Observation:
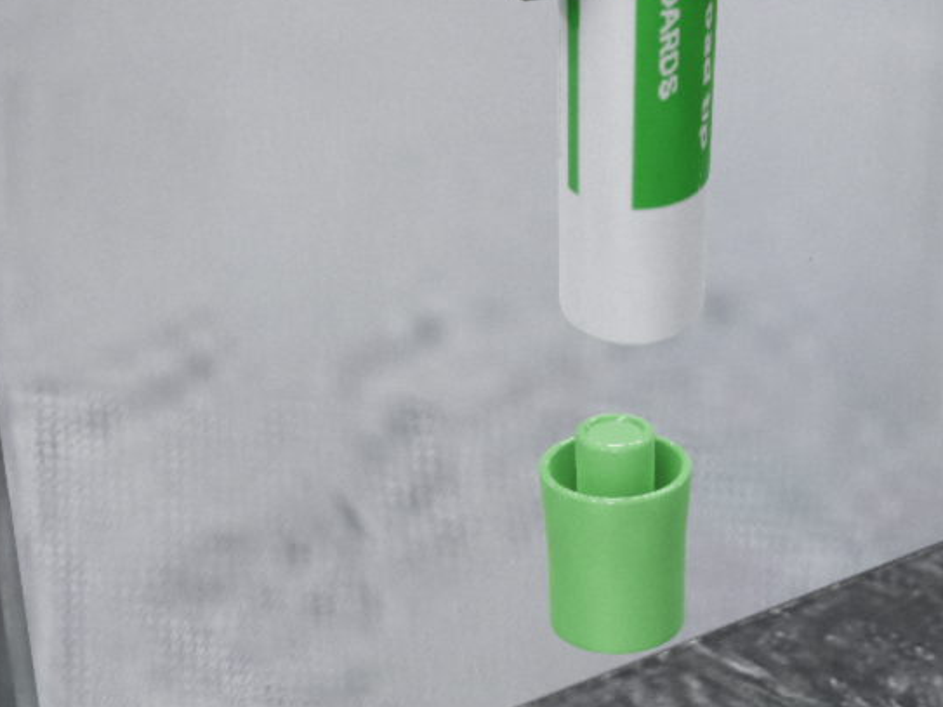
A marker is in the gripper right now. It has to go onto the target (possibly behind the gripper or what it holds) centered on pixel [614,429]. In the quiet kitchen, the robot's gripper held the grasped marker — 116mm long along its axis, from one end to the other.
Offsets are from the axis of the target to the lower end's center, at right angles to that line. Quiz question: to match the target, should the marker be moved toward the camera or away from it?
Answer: Away from it
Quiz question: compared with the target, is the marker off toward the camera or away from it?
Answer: Toward it
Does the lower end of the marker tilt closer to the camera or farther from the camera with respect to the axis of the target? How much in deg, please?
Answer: Farther, 11°
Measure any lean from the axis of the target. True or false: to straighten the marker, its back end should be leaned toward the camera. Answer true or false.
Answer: false
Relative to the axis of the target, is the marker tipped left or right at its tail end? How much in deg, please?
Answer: Right, 1°
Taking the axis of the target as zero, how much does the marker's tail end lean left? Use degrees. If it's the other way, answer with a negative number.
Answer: -1
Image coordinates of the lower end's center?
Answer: (631, 305)
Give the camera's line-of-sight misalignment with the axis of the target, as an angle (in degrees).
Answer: 62°
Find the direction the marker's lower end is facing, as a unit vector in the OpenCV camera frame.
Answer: [-0.02, 0.75, 0.67]
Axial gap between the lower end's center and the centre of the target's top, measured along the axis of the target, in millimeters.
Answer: 16.8 mm
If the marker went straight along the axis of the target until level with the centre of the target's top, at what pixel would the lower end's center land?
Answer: (632, 432)
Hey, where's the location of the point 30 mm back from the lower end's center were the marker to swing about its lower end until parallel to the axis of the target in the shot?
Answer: (629, 60)
